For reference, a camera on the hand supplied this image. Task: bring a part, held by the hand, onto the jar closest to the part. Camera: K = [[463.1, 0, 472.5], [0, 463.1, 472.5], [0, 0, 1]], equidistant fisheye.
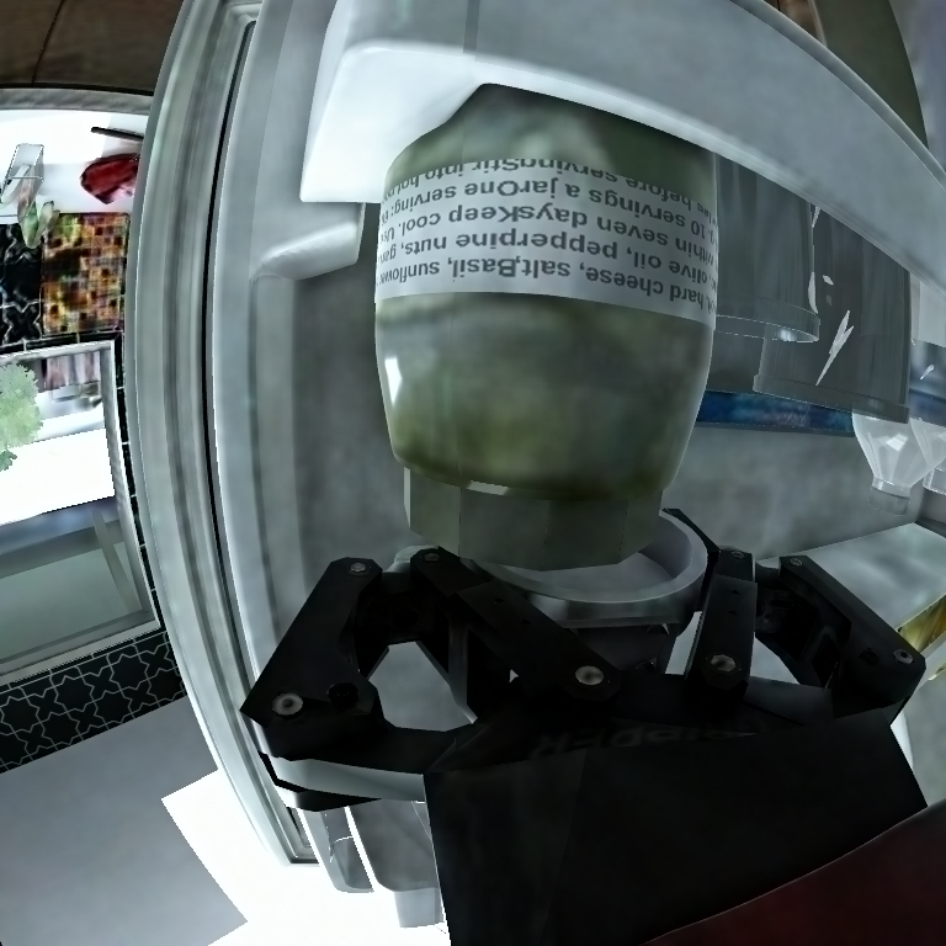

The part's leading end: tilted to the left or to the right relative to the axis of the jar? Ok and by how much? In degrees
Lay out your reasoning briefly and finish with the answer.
Leading end at (583, 532)
10 mm back along its center line: (579, 562)
If it were straight, that would be at (579, 562)
The difference has a component of 0.7 px to the right
At about 3.27 px/mm, that's 0.7 / 3.27 = 0.2 mm
Its tail end leans asin(0.2 / 10) = 1° that way, so its leading end points to the left
=> 1° left
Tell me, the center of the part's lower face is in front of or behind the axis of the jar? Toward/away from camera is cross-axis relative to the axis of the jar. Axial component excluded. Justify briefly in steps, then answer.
Leading end at (583, 532), jar at (529, 512)
Gap along the axis ≈ 7.8 mm
Pushed straight on, it lands at (587, 507)
Its miss has a component of 11.7 px away from the viewer
Scale that way ≈ 1.25 px/mm
Offset = 11.7 / 1.25 = 9.4 mm
=> behind
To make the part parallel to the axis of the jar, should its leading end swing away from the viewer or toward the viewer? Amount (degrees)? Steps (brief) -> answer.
Leading end at (583, 532)
10 mm back along its center line: (579, 562)
If it were straight, that would be at (579, 562)
The difference has a component of 0.2 px away from the viewer
At about 1.48 px/mm, that's 0.2 / 1.48 = 0.1 mm
Its tail end leans asin(0.1 / 10) = 1° that way, so its leading end points toward the viewer
=> 1° away
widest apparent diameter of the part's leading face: 253 px
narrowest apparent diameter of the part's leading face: 109 px
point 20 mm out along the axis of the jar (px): (522, 576)
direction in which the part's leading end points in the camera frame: [0.03, -0.95, -0.30]
